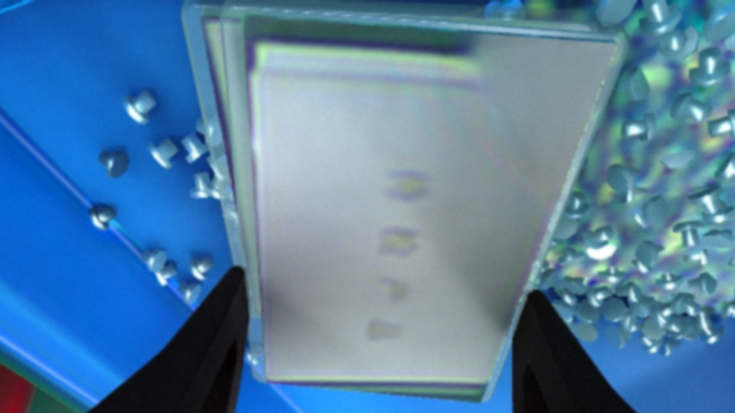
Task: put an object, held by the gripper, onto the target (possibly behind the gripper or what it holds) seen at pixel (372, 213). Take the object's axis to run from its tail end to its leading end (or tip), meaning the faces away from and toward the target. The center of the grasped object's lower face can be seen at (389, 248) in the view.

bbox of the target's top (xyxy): [174, 1, 606, 339]
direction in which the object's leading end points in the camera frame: [0.09, -0.74, 0.67]
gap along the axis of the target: 8 mm
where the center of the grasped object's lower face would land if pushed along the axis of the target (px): (391, 215)

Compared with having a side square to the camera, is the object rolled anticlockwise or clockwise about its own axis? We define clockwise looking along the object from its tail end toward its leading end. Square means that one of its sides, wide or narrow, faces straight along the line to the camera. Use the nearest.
clockwise

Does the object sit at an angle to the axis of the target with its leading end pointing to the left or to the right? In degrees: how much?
left, 1 deg

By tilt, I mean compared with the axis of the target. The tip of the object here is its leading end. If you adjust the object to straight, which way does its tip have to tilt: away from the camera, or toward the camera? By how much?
Toward the camera, 7 degrees

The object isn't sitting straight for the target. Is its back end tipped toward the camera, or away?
Toward

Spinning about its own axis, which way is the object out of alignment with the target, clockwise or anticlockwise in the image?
It's out clockwise.
